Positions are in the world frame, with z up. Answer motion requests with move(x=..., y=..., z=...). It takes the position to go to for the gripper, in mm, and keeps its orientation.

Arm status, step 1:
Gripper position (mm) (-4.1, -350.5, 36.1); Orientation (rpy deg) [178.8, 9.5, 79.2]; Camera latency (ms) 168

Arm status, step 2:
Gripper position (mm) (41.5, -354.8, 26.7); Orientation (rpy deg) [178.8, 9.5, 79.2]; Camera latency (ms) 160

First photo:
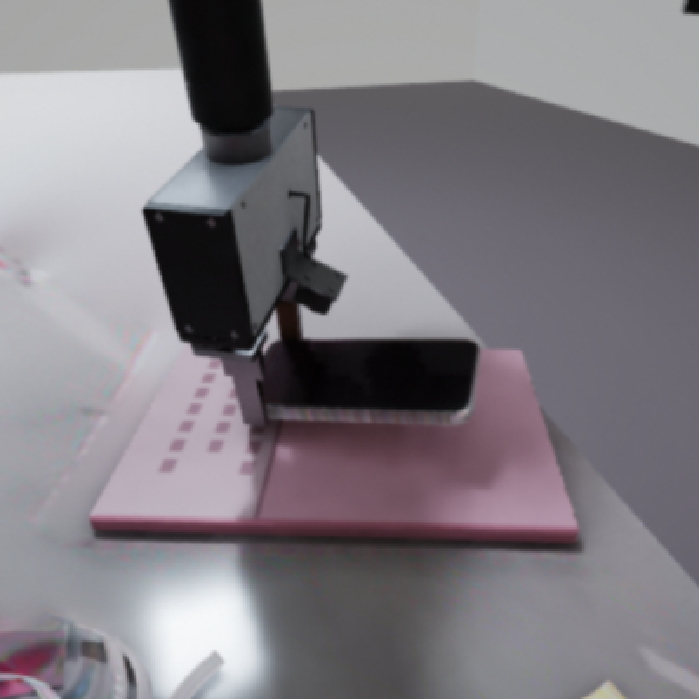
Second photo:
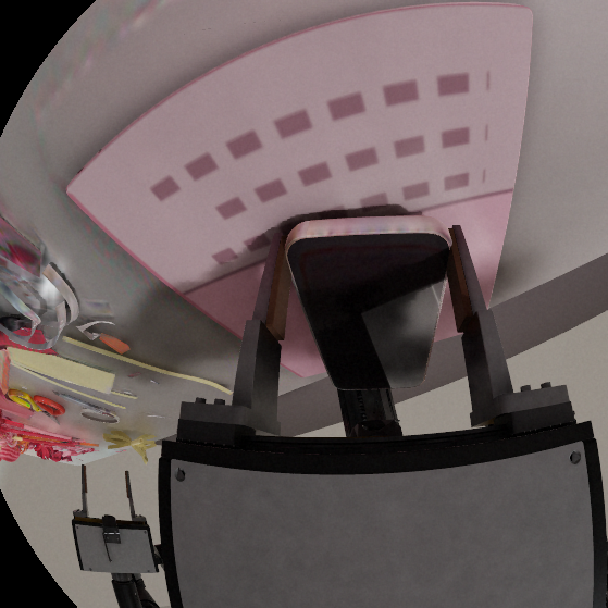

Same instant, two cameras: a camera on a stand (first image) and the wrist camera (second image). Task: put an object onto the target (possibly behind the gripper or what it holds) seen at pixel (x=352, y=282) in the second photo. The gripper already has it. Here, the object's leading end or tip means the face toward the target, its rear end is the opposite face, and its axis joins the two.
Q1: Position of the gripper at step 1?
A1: (-4.1, -350.5, 36.1)

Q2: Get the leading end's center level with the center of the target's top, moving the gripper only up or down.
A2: move(x=41.5, y=-354.8, z=1.9)

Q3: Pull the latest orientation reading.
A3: [178.8, 9.5, 79.2]

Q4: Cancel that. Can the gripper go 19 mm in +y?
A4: move(x=41.5, y=-335.8, z=26.7)
